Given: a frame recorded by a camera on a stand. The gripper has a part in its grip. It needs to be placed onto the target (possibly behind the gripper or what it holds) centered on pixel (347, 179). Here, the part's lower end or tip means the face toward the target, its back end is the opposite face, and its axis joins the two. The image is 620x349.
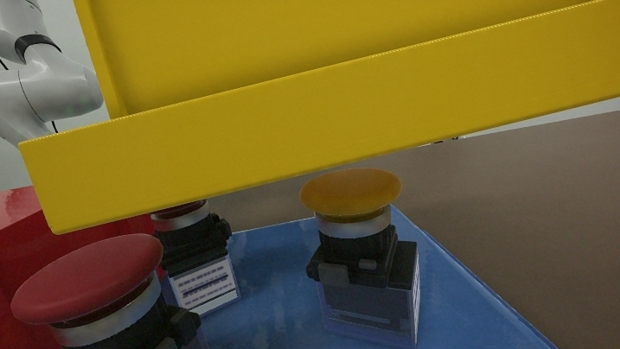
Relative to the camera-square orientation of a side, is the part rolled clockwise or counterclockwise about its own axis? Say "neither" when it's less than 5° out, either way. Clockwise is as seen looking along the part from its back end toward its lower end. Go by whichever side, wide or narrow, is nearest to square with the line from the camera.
counterclockwise

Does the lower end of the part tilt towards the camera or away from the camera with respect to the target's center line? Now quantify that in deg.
towards, 9°

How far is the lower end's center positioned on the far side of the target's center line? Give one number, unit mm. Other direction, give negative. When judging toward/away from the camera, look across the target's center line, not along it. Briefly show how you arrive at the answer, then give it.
Lower end at (336, 143), target at (347, 179)
Gap along the axis ≈ 15.4 mm
Pushed straight on, it lands at (341, 181)
Its miss has a component of 1.2 px towards the camera
Scale that way ≈ 0.8 px/mm
Offset = 1.2 / 0.8 = 1.5 mm
Answer: -1.5
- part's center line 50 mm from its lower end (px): (306, 4)
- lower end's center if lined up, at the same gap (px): (342, 141)
